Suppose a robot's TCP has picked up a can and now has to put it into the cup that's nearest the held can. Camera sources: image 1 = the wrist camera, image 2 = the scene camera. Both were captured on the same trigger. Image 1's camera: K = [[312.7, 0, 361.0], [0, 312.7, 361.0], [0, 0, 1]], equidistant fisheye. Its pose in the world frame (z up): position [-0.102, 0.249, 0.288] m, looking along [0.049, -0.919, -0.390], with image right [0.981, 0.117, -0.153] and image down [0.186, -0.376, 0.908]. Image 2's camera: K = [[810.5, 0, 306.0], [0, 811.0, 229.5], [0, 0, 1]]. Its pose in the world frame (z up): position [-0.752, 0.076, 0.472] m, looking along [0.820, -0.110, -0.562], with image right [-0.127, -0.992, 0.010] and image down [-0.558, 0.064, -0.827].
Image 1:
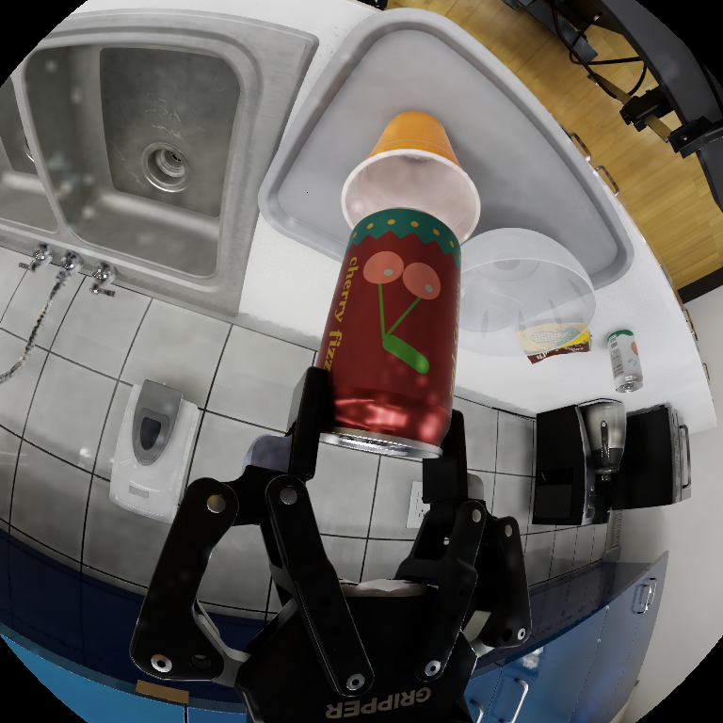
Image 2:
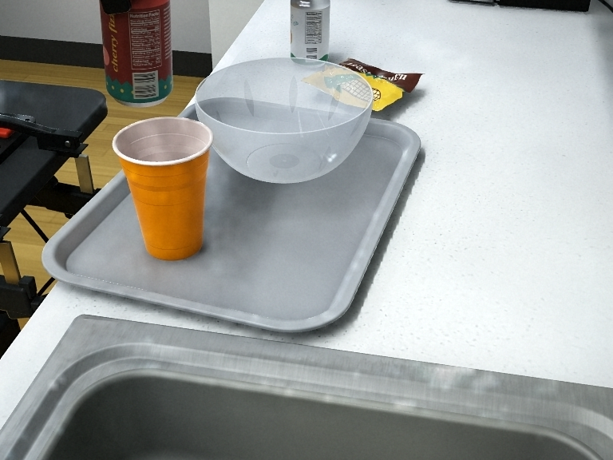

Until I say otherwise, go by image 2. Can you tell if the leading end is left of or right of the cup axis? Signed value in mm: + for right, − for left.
-16
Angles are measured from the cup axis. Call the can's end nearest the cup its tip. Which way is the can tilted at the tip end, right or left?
Left
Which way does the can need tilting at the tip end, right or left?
Right
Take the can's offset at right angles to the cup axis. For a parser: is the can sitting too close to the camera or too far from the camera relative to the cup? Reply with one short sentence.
It is too close to the camera.
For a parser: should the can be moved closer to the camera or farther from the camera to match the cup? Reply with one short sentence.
It should be moved farther from the camera.
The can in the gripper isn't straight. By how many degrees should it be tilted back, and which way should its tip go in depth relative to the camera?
2°, tip toward the camera
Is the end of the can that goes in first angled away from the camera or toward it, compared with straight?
away
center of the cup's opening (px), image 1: (410, 210)
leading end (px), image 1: (406, 239)
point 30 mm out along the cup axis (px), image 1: (407, 241)
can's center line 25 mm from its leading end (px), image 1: (400, 276)
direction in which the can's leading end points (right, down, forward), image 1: [0.18, -0.92, 0.34]
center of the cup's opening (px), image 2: (163, 138)
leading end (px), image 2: (140, 95)
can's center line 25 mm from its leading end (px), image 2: (138, 69)
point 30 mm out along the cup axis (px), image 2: (160, 108)
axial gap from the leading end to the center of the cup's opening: 45 mm
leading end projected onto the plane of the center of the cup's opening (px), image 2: (145, 141)
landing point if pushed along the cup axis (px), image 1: (410, 191)
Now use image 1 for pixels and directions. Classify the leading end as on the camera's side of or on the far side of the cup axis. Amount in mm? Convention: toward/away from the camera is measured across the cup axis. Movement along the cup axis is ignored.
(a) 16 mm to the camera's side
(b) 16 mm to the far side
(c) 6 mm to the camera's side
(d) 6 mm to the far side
a
